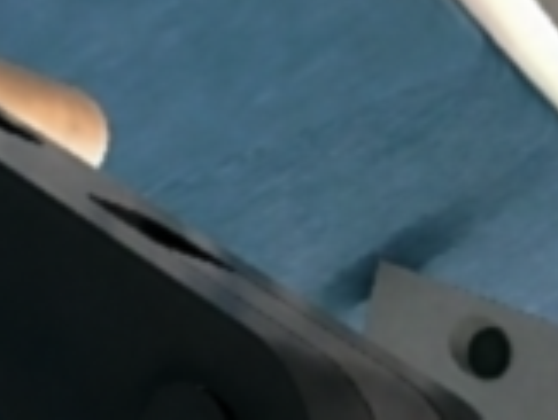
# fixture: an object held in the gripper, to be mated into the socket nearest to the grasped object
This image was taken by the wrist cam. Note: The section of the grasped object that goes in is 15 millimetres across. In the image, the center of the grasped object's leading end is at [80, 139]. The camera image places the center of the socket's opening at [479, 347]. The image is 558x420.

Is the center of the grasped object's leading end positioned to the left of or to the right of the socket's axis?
left

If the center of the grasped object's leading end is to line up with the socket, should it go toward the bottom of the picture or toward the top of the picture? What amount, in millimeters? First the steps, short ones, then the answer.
Leading end at [80, 139], socket at [479, 347]
Gap along the axis ≈ 237.5 mm
Pushed straight in, it lands at [473, 365]
Its miss has a component of 17.8 px toward the bottom of the picture
Scale that way ≈ 4.32 px/mm
Offset = 17.8 / 4.32 = 4.1 mm
So: up, 4.1 mm
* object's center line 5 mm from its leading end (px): [62, 132]
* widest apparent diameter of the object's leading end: 80 px
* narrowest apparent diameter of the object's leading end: 64 px
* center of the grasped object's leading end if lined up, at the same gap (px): [93, 110]
